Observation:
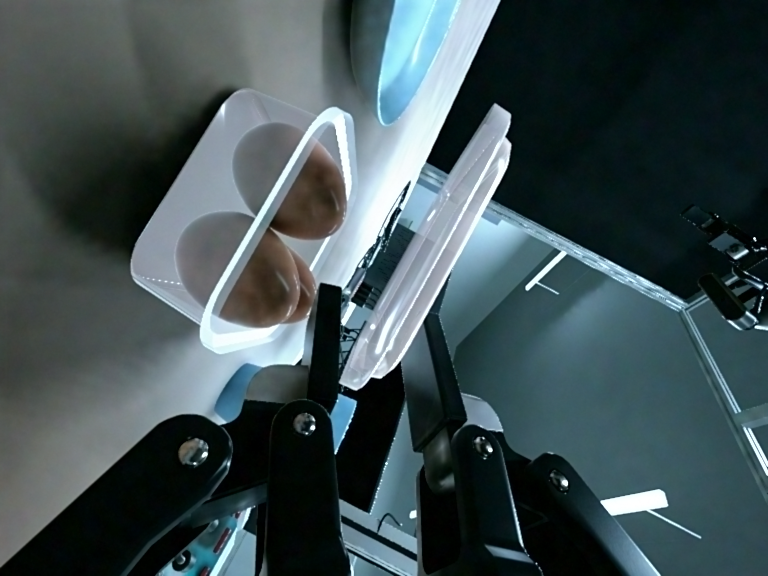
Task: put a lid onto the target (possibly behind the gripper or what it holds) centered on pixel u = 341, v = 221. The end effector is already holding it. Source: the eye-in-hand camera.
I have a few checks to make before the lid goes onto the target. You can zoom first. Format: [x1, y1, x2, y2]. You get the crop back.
[190, 0, 590, 400]
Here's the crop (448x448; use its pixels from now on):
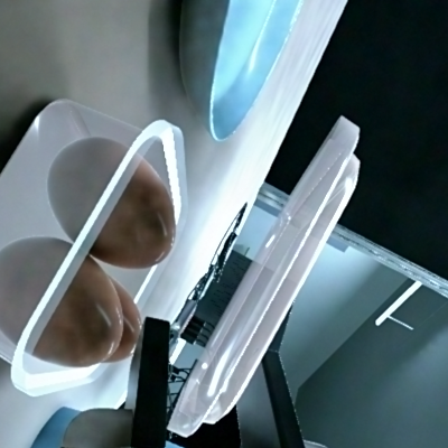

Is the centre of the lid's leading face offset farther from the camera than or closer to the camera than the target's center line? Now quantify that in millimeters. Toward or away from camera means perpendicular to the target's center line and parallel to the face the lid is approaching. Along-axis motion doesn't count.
closer, 2.0 mm

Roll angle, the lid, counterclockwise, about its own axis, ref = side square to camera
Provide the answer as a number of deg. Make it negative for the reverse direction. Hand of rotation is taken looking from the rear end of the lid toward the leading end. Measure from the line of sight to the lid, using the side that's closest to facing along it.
-8

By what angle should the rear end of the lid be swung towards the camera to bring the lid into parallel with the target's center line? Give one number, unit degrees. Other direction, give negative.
+1

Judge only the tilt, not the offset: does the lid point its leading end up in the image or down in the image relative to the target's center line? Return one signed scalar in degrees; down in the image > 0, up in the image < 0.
-1

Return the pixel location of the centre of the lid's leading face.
(241,286)

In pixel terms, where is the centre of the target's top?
(170,247)

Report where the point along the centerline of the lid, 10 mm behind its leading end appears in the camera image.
(264,299)

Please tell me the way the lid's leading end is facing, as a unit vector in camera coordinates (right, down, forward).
[-0.87, -0.48, -0.02]

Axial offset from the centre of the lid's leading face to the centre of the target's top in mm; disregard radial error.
30.9 mm

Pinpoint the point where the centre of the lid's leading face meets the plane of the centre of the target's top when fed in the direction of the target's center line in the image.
(168,248)
